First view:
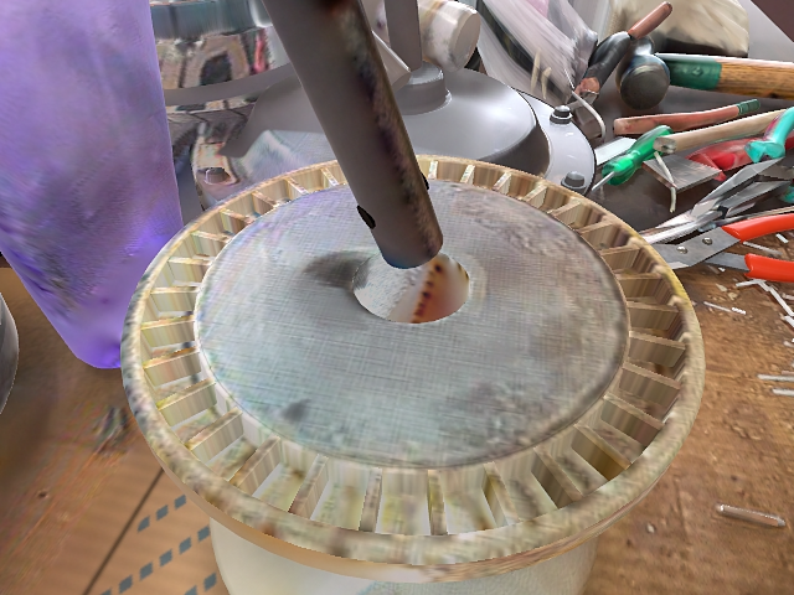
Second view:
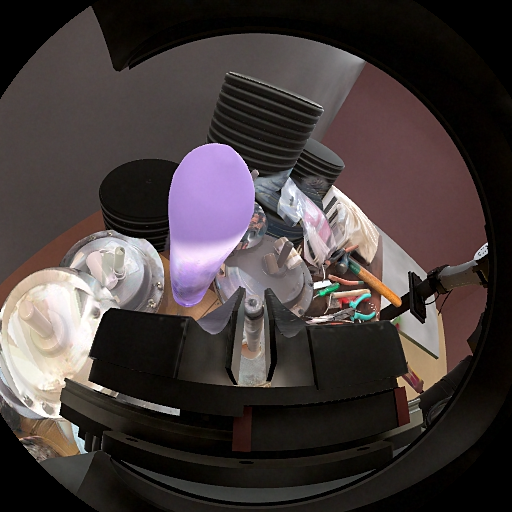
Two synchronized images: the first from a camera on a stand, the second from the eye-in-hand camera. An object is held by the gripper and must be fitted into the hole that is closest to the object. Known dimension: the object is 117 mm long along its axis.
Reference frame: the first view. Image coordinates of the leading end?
(413, 246)
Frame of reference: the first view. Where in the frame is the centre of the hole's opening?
(411, 282)
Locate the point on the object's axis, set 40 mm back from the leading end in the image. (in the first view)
(345, 80)
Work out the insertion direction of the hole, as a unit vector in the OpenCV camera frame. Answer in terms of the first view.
[-0.01, 0.74, 0.67]
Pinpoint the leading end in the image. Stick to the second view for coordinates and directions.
(253, 346)
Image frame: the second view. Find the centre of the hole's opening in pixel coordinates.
(250, 348)
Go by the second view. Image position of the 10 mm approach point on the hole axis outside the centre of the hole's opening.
(253, 346)
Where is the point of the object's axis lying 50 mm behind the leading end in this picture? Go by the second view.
(253, 333)
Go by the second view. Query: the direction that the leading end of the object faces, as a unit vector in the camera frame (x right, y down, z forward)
[-0.01, 0.63, 0.78]
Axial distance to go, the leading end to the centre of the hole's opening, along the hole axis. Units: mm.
10.4 mm
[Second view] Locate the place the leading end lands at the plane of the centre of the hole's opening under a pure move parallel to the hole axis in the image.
(250, 348)
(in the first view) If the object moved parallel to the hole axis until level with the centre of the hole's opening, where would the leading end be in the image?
(411, 282)
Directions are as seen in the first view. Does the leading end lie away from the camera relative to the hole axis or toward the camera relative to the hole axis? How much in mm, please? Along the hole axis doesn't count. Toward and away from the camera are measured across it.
Toward, 0.1 mm
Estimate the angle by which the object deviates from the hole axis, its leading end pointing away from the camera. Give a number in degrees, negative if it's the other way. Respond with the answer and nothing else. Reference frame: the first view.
7
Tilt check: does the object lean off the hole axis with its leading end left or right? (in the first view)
Right
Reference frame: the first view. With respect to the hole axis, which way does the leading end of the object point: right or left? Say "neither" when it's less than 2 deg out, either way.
Right
